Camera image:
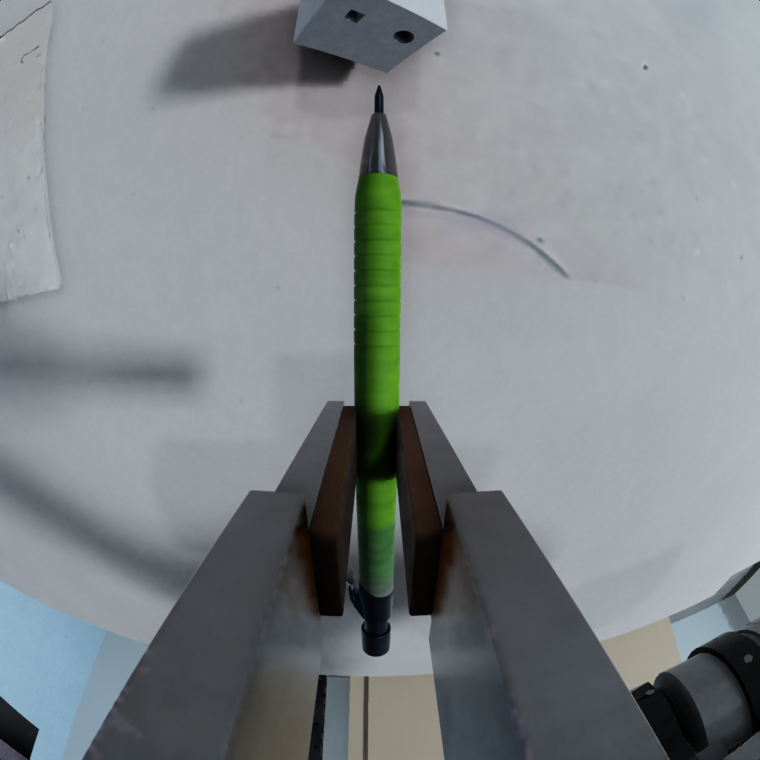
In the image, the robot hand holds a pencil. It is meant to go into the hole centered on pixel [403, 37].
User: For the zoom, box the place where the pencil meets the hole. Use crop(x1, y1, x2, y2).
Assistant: crop(270, 0, 520, 250)
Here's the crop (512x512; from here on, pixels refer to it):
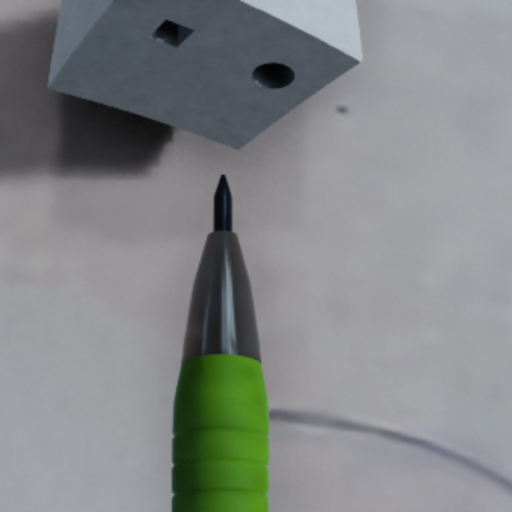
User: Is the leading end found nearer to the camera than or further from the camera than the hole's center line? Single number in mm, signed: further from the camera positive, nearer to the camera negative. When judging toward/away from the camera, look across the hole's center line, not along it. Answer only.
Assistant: -2
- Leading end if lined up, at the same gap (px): [276, 187]
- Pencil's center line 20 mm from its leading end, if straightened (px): [222, 332]
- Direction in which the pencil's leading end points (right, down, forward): [0.01, -0.97, -0.25]
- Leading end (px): [223, 175]
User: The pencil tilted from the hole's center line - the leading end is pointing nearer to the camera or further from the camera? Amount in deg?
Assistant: 5° nearer
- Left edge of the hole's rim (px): [251, 75]
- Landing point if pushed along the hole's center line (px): [224, 64]
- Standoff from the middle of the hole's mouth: 18 mm
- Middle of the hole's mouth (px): [273, 76]
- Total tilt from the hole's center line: 5°
